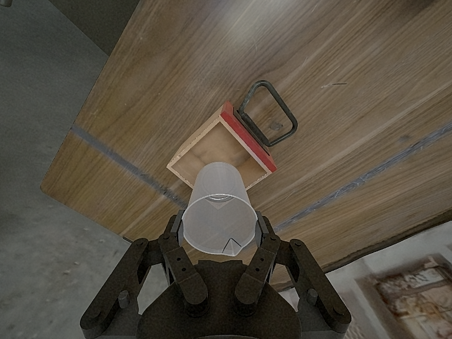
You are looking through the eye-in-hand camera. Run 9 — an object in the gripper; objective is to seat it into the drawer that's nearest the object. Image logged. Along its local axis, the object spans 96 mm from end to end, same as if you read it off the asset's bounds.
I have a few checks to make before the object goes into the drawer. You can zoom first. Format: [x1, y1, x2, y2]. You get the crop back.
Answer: [140, 60, 370, 290]
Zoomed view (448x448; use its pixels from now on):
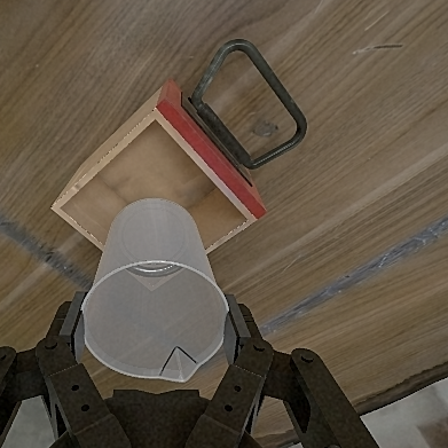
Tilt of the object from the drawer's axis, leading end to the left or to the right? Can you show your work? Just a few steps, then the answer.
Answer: Leading end at (153, 236)
50 mm back along its center line: (154, 273)
If it were straight, that would be at (147, 279)
The difference has a component of 5.6 px to the right
At about 1.58 px/mm, that's 5.6 / 1.58 = 3.5 mm
Its tail end leans asin(3.5 / 50) = 4° that way, so its leading end points to the left
Answer: Left
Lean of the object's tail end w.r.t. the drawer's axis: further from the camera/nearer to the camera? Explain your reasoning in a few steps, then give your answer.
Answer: Leading end at (153, 236)
50 mm back along its center line: (154, 273)
If it were straight, that would be at (147, 279)
The difference has a component of 7.2 px nearer to the camera
At about 1.22 px/mm, that's 7.2 / 1.22 = 5.9 mm
Its tail end leans asin(5.9 / 50) = 7° that way, so its leading end points further from the camera
Answer: Nearer
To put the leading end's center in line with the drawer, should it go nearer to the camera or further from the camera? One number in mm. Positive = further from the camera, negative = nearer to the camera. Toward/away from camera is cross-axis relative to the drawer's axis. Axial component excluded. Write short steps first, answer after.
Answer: Leading end at (153, 236), drawer at (153, 214)
Gap along the axis ≈ 7.1 mm
Pushed straight in, it lands at (154, 231)
Its miss has a component of 16.5 px further from the camera
Scale that way ≈ 1.1 px/mm
Offset = 16.5 / 1.1 = 15.0 mm
Answer: -15.0
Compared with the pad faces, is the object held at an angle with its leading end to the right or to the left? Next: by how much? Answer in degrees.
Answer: Left, 1°
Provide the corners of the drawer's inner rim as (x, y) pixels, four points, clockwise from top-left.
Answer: (59, 208), (155, 118), (248, 220), (152, 286)
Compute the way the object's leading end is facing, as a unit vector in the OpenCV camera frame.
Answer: [-0.05, -0.40, 0.91]
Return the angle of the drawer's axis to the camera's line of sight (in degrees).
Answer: 30°
